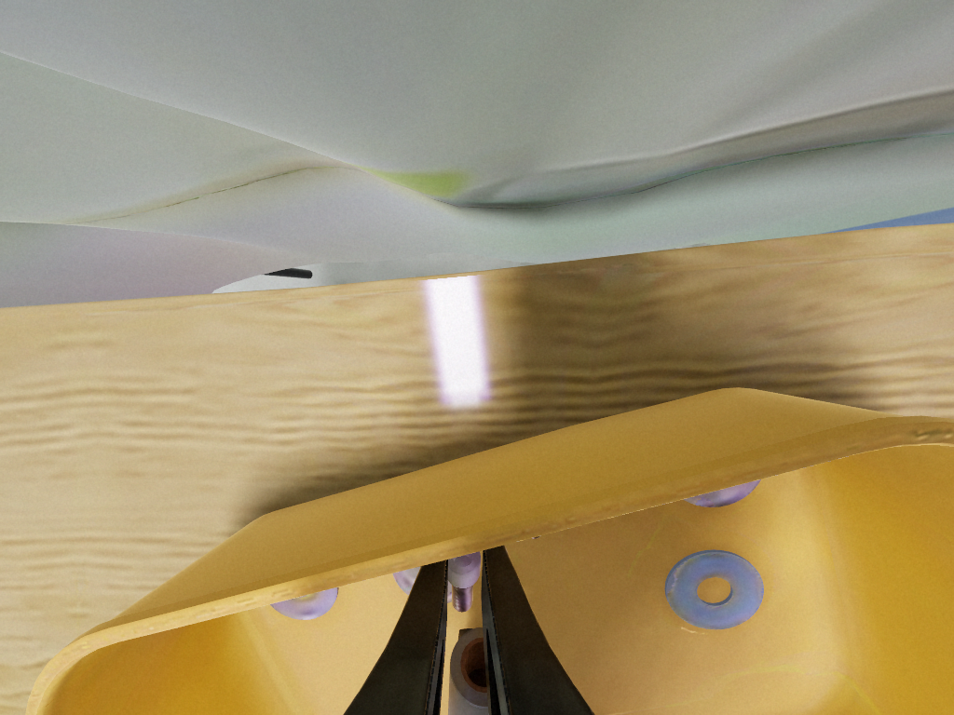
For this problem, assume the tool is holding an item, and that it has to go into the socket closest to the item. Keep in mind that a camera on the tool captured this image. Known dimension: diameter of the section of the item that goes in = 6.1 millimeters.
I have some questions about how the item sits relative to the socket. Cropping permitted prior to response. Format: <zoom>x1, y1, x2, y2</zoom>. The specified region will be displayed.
<zoom>320, 485, 550, 715</zoom>
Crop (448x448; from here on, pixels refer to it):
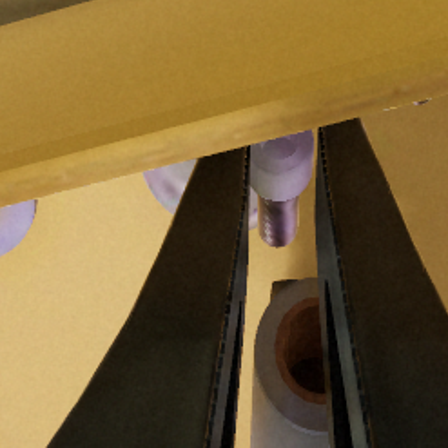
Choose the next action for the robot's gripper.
Swing the item's rear end 8° away from the camera, pivoting on its leading end. Move the item 8 mm right and 9 mm towards the camera. Then push it straight in.
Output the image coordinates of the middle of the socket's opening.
x=320, y=347
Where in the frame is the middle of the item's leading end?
x=278, y=227
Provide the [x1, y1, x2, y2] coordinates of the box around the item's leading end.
[257, 205, 298, 249]
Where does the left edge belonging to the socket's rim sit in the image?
x=282, y=343
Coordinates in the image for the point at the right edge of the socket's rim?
x=357, y=351
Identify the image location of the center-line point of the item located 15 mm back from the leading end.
x=278, y=171
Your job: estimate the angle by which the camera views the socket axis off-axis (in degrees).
27
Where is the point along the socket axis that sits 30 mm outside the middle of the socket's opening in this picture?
x=333, y=209
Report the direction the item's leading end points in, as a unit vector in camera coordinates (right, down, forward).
[-0.03, 0.87, 0.49]
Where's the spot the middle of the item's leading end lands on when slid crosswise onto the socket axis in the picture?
x=325, y=294
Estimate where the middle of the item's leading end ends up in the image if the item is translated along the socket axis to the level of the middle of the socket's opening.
x=275, y=278
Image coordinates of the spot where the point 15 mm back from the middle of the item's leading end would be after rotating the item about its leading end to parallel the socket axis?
x=281, y=157
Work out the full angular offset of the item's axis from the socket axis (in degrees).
8
